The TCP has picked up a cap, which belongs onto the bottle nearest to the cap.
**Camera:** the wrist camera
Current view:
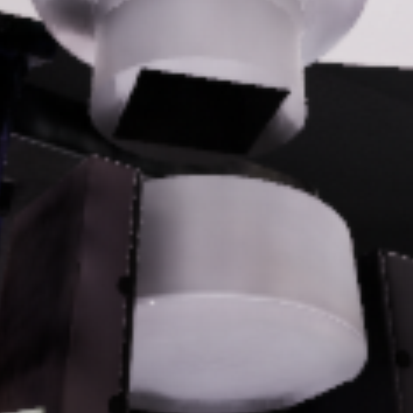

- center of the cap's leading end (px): (204, 250)
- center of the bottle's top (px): (197, 116)
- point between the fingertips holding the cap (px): (222, 231)
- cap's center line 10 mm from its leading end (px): (206, 327)
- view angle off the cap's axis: 64 deg
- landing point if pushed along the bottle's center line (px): (204, 139)
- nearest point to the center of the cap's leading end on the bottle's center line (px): (196, 230)
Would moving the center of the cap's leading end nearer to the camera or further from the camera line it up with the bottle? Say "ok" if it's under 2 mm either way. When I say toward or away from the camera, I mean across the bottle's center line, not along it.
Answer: nearer
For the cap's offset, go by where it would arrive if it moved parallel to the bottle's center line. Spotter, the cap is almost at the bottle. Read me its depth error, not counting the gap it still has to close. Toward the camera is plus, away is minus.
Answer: -7.0 mm
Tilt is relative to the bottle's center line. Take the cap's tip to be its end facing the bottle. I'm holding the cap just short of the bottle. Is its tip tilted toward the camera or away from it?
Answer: Away from the camera.
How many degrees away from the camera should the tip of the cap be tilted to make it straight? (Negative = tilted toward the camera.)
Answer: -5°
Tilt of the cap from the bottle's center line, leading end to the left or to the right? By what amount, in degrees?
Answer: left, 1 deg
